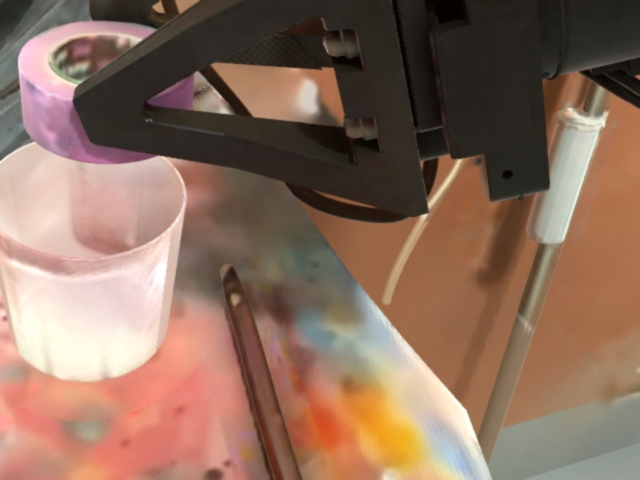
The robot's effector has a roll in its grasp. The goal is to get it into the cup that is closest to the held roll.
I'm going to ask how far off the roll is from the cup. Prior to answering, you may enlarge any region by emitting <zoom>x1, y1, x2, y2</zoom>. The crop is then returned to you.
<zoom>0, 10, 360, 370</zoom>
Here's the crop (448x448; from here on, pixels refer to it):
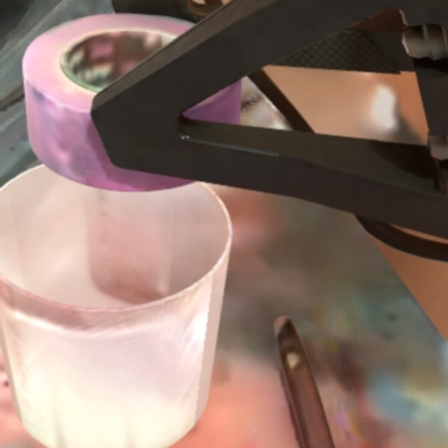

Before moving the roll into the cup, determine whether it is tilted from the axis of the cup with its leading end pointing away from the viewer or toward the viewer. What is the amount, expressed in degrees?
3.1 degrees toward

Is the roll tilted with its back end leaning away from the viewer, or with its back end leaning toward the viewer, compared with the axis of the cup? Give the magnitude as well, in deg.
3.1 degrees away

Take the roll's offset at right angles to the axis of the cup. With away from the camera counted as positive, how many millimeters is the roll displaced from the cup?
-2.3 mm

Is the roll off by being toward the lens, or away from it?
Toward the lens, 2.3 mm.

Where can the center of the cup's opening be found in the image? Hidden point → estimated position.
(107, 226)

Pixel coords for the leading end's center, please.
(135, 134)

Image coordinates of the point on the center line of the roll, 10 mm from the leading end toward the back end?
(134, 92)

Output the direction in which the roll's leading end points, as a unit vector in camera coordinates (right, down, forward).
[-0.11, 0.78, 0.62]

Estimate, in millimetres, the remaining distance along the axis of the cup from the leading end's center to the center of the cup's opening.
26.5 mm

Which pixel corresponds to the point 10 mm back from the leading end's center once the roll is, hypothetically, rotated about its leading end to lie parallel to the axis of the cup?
(135, 93)

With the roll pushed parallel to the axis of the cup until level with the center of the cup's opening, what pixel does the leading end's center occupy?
(136, 232)

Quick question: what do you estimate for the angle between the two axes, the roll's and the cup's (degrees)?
3.1
